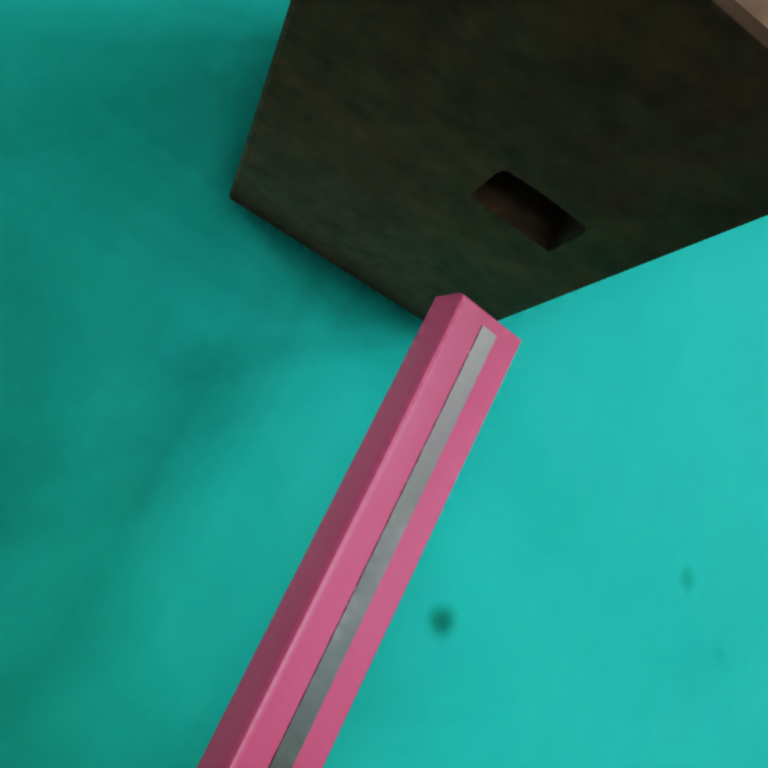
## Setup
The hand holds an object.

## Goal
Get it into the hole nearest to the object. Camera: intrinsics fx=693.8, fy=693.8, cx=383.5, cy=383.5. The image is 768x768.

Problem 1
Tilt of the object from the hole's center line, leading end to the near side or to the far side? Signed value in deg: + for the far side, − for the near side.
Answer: 0

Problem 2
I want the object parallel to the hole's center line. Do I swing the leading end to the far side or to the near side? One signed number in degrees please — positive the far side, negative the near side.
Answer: 0

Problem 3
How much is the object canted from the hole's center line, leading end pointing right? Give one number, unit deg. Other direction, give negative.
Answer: 0

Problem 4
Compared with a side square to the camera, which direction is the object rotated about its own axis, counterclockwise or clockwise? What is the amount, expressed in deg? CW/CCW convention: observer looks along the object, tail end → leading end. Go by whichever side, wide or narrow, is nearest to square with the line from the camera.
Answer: Clockwise, 31°

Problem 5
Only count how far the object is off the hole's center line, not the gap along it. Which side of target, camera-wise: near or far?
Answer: Near.

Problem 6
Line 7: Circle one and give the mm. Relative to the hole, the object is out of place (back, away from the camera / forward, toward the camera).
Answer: Forward, toward the camera, 5 mm

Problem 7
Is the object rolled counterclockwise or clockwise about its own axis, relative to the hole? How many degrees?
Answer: Clockwise, 12°

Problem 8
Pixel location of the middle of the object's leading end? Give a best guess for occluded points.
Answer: [480, 318]

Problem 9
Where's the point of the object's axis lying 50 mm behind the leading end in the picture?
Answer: [283, 723]

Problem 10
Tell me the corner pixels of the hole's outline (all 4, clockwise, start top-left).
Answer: [468, 195], [504, 166], [591, 229], [549, 251]

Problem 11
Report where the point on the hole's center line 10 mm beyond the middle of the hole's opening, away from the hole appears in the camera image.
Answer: [498, 272]

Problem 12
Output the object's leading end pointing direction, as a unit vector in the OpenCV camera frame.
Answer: [0.44, -0.87, 0.24]

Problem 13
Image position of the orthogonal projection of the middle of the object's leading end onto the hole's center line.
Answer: [469, 330]

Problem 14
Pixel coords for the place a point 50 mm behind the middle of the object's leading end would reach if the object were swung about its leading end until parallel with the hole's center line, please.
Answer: [281, 723]

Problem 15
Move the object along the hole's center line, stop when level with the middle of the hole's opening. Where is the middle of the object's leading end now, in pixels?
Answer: [541, 193]
